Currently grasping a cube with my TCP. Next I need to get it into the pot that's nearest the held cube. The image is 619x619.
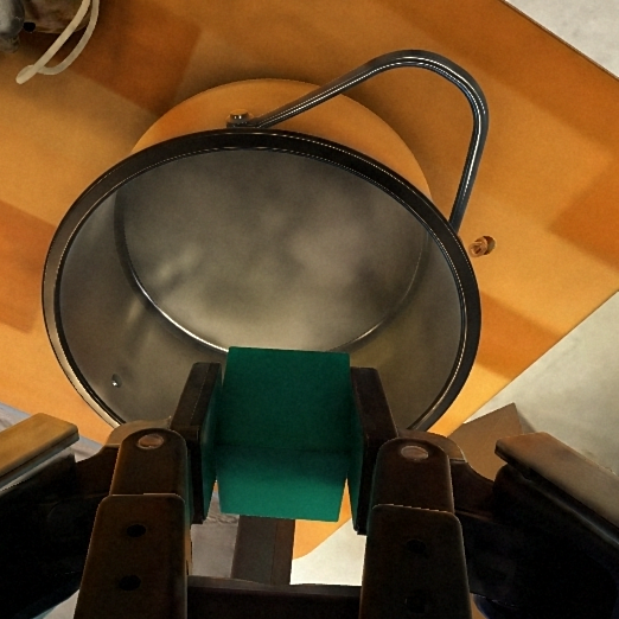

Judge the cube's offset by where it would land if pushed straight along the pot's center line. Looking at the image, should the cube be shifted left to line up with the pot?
Yes
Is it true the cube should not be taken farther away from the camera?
No
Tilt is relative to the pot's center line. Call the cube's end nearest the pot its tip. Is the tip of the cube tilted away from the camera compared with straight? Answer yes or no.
no
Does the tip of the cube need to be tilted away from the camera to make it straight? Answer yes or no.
yes
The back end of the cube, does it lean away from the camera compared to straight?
Yes
